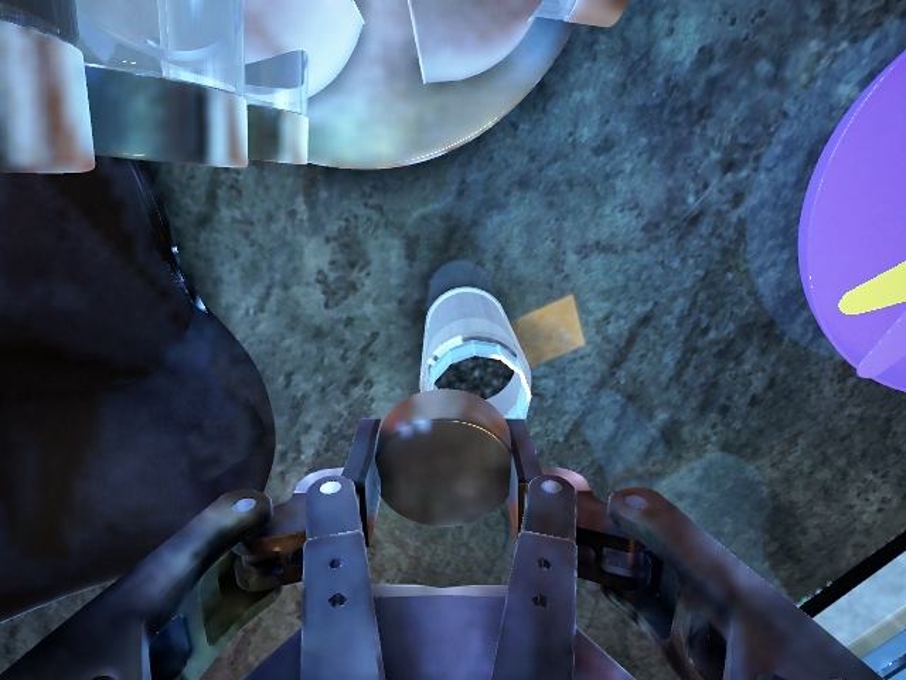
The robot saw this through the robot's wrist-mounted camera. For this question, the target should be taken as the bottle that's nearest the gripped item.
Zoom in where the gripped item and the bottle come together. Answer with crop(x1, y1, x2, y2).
crop(280, 260, 580, 560)
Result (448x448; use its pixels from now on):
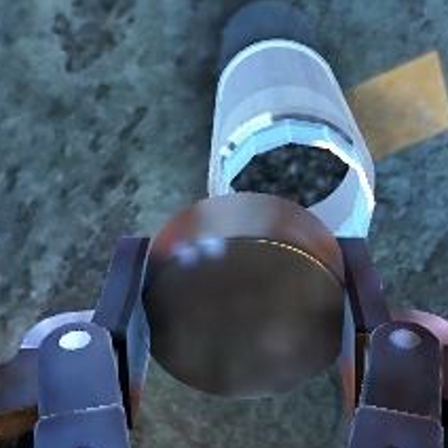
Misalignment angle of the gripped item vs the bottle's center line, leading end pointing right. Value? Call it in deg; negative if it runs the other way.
1.7
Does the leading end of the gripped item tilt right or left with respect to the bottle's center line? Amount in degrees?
right, 1.7 degrees
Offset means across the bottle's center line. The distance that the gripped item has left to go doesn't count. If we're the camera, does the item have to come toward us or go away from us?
toward us
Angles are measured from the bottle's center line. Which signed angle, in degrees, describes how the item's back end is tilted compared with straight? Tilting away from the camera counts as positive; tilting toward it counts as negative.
+8.5°
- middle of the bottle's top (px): [295, 210]
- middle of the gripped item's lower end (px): [245, 273]
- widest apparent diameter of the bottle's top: 155 px
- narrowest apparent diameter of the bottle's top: 140 px
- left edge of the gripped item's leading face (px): [148, 280]
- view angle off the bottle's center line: 26.5 degrees
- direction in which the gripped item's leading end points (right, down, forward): [-0.01, -0.46, 0.89]
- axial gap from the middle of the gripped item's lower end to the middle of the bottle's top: 16 mm
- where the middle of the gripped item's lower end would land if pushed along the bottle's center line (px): [245, 238]
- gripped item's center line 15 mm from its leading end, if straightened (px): [246, 313]
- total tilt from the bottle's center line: 8.7 degrees
